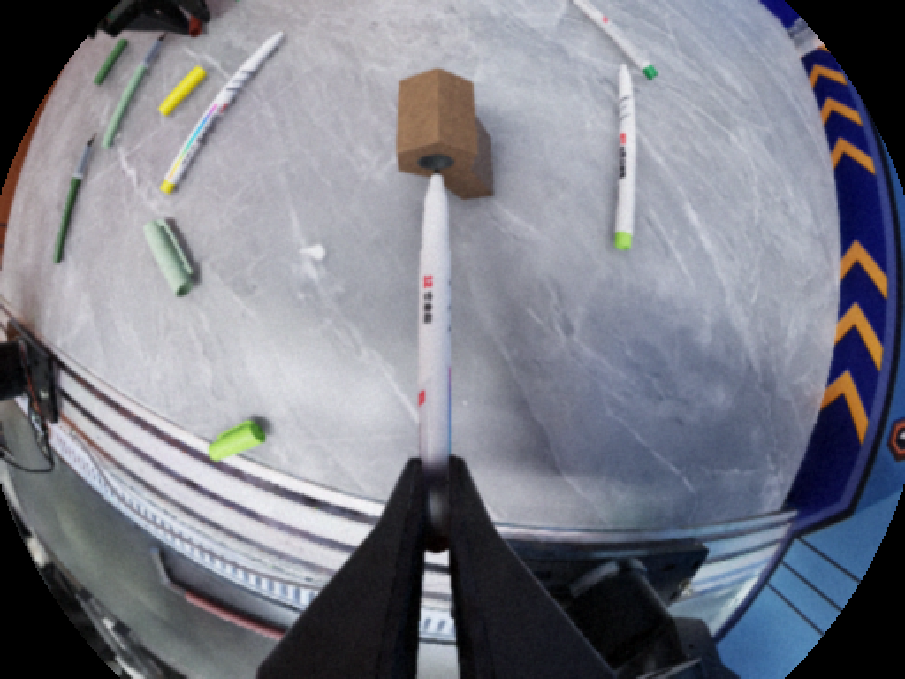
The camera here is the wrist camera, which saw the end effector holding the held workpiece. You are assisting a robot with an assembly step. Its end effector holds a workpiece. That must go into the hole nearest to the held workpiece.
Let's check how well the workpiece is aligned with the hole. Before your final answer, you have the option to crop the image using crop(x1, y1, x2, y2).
crop(360, 110, 540, 290)
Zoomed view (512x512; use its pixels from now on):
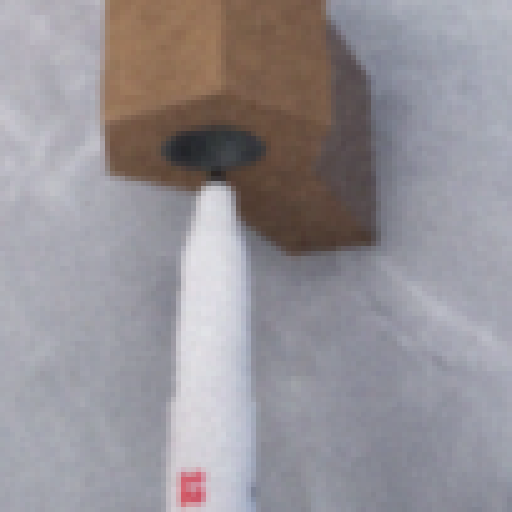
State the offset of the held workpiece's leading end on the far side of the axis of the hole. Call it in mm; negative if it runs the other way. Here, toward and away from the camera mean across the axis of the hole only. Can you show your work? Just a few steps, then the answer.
Leading end at (216, 168), hole at (213, 149)
Gap along the axis ≈ 1.4 mm
Pushed straight in, it lands at (216, 158)
Its miss has a component of 8.9 px farther from the camera
Scale that way ≈ 3.2 px/mm
Offset = 8.9 / 3.2 = 2.8 mm
=> 2.8
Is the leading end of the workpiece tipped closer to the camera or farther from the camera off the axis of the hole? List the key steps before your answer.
If it were straight, the workpiece would be seen about 66° from end-on
It's seen about 55° from end-on
Its rear end leans 66 - 55 = 11° closer to the camera, so its leading end points farther from the camera
=> farther
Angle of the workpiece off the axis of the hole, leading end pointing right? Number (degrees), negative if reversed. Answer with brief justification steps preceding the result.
Leading end at (216, 168)
30 mm back along its center line: (212, 376)
If it were straight, that would be at (220, 390)
The difference has a component of 7.2 px left
At about 8.38 px/mm, that's 7.2 / 8.38 = 0.9 mm
Its rear end leans asin(0.9 / 30) = 2° that way, so its leading end points right
=> 2
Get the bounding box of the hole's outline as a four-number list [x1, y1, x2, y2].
[169, 130, 258, 167]
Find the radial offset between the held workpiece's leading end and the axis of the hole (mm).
2.8
